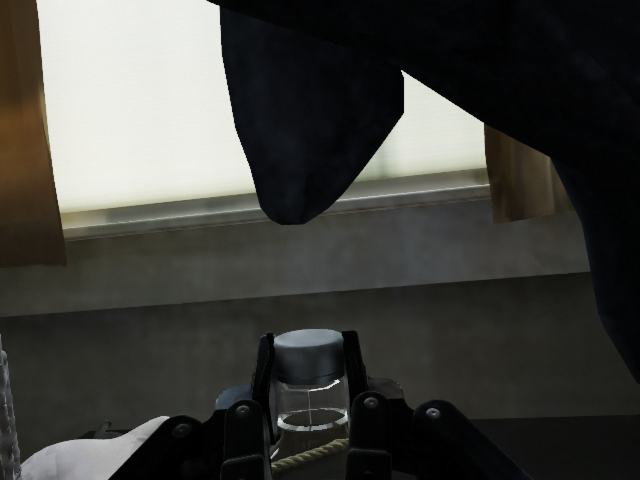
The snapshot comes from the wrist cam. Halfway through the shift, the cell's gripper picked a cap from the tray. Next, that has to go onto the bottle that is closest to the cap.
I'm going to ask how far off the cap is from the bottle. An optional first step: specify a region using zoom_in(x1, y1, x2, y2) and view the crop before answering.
zoom_in(260, 300, 380, 420)
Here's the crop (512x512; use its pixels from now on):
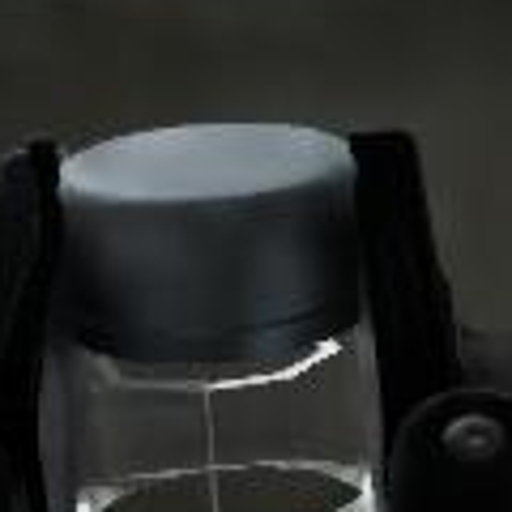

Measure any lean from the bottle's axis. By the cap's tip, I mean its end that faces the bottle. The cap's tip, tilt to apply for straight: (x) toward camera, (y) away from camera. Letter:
x

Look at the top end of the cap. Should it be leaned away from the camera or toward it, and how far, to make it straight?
Away from the camera, 4 degrees

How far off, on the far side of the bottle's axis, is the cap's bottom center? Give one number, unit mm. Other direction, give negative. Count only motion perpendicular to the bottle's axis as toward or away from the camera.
-3.4

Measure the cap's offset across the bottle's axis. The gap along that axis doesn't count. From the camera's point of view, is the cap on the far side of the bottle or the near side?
The near side

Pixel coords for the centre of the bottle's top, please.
[216, 353]

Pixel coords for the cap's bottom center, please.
[216, 309]

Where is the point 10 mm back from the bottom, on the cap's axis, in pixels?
[209, 202]

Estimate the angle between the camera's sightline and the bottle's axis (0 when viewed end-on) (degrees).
75 degrees

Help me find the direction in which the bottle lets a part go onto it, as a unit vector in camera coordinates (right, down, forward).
[0.08, 1.00, -0.01]

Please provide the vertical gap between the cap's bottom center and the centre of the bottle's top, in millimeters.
5.0 mm

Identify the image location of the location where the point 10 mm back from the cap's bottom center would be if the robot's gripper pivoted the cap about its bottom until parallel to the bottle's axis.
[206, 200]
